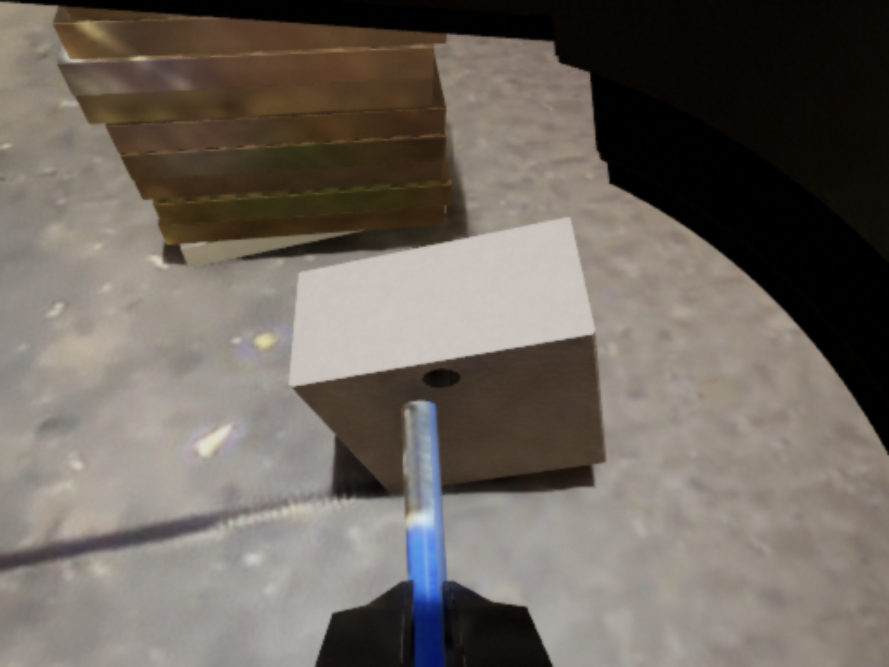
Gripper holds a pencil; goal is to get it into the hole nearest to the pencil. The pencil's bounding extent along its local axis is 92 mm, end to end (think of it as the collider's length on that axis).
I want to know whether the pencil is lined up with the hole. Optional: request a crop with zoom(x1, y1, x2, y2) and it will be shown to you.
zoom(320, 350, 510, 540)
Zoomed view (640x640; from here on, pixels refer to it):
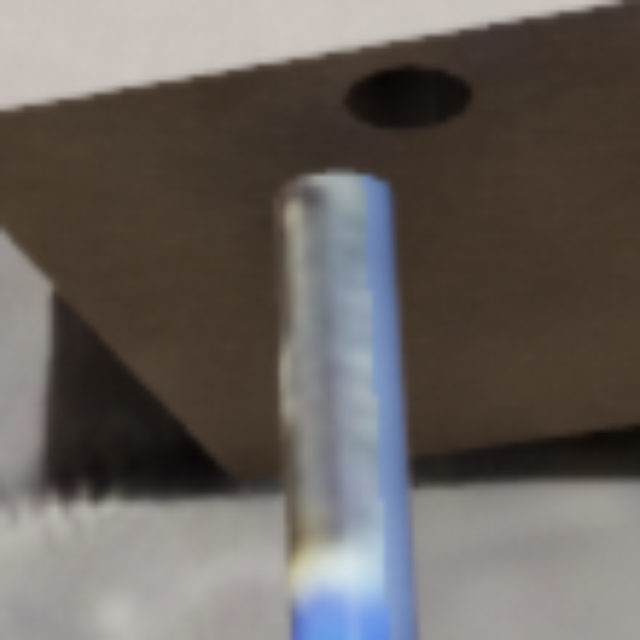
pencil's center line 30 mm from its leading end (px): [354, 621]
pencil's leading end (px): [333, 196]
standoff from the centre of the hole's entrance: 5.2 mm
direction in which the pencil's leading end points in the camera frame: [-0.06, -0.86, 0.51]
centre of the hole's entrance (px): [408, 98]
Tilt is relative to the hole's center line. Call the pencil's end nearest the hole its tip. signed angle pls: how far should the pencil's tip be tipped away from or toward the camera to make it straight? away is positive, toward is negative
+3.1°
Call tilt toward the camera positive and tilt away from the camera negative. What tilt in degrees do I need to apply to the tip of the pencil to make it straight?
-3.1°
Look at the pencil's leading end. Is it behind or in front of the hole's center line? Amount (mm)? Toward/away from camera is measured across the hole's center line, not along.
behind, 4.6 mm
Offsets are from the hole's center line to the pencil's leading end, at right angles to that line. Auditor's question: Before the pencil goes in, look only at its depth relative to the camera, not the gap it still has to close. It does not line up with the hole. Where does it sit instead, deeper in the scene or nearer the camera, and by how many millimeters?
Deeper in the scene, 4.6 mm
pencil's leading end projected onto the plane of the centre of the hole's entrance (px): [331, 133]
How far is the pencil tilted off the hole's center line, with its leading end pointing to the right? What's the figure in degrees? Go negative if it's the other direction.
-0.5
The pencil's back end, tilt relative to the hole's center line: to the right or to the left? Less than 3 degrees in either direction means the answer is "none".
none
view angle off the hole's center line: 60.4 degrees
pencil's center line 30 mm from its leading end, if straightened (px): [349, 615]
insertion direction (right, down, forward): [-0.06, -0.83, 0.55]
